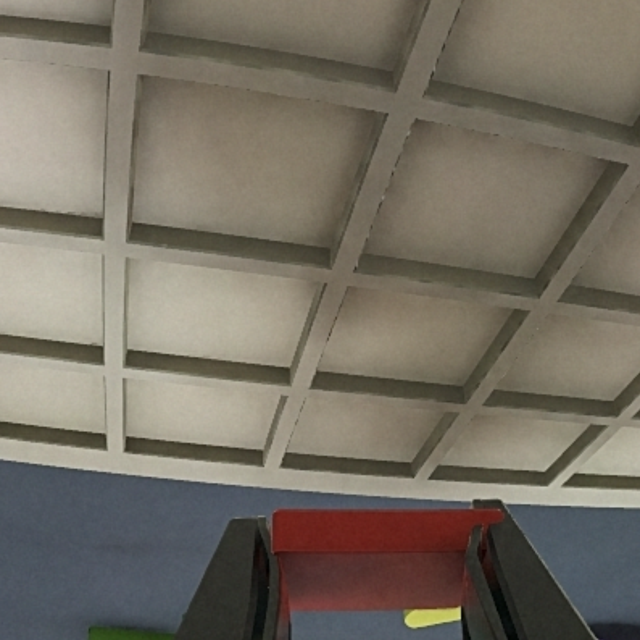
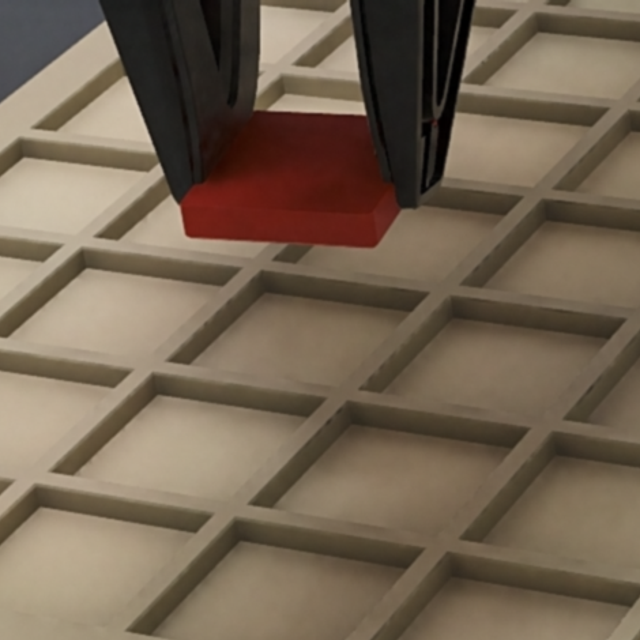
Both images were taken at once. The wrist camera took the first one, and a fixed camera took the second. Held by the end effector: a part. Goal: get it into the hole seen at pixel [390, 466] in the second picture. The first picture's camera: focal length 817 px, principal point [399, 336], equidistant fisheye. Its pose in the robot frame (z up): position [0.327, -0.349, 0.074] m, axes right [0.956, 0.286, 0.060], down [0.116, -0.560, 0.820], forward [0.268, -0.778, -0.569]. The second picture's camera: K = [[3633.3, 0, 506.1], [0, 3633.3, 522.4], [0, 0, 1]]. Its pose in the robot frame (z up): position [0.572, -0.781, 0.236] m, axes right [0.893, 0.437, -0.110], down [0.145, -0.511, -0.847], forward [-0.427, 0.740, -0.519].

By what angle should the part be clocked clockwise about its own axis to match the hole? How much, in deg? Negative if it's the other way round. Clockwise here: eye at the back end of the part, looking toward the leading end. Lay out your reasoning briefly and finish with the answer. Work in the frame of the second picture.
Across its leading end, its midline runs from [221, 190] to [410, 200]
Matched to the hole, that would run from [227, 183] to [405, 207]
So it's rolled about 8° counterclockwise
=> 8
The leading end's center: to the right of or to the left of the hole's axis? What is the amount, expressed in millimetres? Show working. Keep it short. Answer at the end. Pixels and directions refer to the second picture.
Leading end at [315, 195], hole at [390, 466]
Gap along the axis ≈ 33.7 mm
Pushed straight in, it lands at [351, 430]
Its miss has a component of 33.6 px left
Scale that way ≈ 7.87 px/mm
Offset = 33.6 / 7.87 = 4.3 mm
=> left, 4.3 mm
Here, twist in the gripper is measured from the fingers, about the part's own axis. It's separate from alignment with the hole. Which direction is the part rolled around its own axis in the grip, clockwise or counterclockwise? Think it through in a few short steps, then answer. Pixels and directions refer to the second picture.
Across its leading end, its midline runs from [221, 190] to [410, 200]
Square in the fingers, that would run from [217, 195] to [413, 194]
So it's rolled about 7° clockwise
=> clockwise
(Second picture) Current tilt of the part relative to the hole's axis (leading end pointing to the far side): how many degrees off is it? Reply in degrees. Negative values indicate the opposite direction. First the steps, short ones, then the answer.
Leading end at [315, 195]
10 mm back along its center line: [303, 122]
If it were straight, that would be at [303, 121]
The difference has a component of 0.9 px to the near side
At about 3.44 px/mm, that's 0.9 / 3.44 = 0.3 mm
Its back end leans asin(0.3 / 10) = 2° that way, so its leading end points to the far side
=> 2
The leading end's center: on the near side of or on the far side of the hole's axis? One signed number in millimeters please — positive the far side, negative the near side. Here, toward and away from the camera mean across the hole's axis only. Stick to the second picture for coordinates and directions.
10.6
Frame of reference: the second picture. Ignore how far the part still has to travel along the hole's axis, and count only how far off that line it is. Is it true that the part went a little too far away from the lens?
Yes
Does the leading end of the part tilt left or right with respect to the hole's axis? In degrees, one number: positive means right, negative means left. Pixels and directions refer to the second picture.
0
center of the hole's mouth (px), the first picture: [413, 351]
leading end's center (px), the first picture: [376, 546]
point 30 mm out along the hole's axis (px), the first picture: [429, 540]
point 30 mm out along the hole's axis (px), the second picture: [359, 254]
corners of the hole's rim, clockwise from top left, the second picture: [348, 401], [530, 428], [436, 535], [248, 504]
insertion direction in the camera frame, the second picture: [0.11, 0.85, 0.52]
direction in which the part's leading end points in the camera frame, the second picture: [0.11, 0.83, 0.54]
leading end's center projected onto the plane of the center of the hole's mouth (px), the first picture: [365, 318]
